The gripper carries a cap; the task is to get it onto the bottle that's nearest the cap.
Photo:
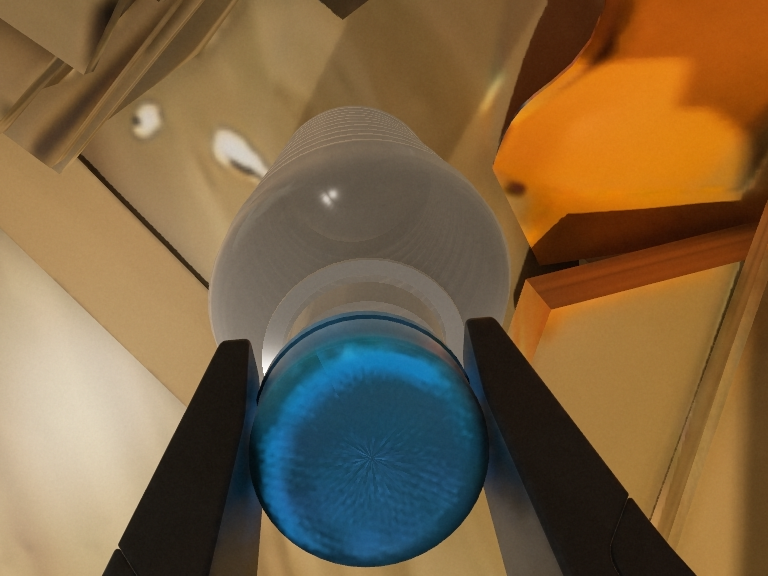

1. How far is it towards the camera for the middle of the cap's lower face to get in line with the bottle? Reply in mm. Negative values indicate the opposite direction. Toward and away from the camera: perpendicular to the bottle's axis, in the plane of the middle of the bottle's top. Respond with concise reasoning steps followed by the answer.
Leading end at (365, 419), bottle at (365, 381)
Gap along the axis ≈ 8.0 mm
Pushed straight on, it lands at (362, 395)
Its miss has a component of 13.5 px farther from the camera
Scale that way ≈ 5.96 px/mm
Offset = 13.5 / 5.96 = 2.3 mm
Answer: 2.3

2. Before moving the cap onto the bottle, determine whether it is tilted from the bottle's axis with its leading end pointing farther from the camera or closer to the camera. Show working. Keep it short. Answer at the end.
Leading end at (365, 419)
10 mm back along its center line: (369, 442)
If it were straight, that would be at (370, 452)
The difference has a component of 10.0 px closer to the camera
At about 6.67 px/mm, that's 10.0 / 6.67 = 1.5 mm
Its tail end leans asin(1.5 / 10) = 9° that way, so its leading end points farther from the camera
Answer: farther

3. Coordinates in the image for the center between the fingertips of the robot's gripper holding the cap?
(348, 350)

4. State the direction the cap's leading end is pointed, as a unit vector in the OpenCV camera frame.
[-0.07, -0.16, 0.98]

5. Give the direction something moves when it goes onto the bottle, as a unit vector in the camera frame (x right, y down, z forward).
[-0.08, -0.30, 0.95]

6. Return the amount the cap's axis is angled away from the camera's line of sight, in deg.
18

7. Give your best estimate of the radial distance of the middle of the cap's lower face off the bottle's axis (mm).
2.4
